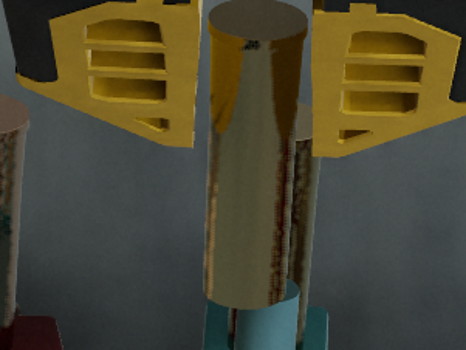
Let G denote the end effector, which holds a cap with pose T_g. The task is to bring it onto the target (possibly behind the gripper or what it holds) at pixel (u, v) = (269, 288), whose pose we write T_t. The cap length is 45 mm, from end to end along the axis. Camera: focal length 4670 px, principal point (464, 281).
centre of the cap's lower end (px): (244, 290)
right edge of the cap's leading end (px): (286, 292)
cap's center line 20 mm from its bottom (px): (250, 170)
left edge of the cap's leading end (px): (202, 287)
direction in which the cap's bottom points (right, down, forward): [-0.07, 0.89, 0.46]
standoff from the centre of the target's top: 1.8 mm
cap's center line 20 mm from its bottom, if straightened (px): (253, 170)
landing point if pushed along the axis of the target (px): (243, 300)
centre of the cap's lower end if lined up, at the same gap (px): (270, 277)

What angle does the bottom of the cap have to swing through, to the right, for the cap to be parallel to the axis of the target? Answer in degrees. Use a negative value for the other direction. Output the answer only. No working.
-1

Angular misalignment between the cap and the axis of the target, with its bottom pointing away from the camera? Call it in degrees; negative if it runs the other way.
0

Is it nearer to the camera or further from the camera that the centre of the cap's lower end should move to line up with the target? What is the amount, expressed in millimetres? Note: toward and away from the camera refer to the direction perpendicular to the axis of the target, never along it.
further, 4.8 mm

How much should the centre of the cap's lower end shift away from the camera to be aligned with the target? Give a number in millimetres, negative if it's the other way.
4.8
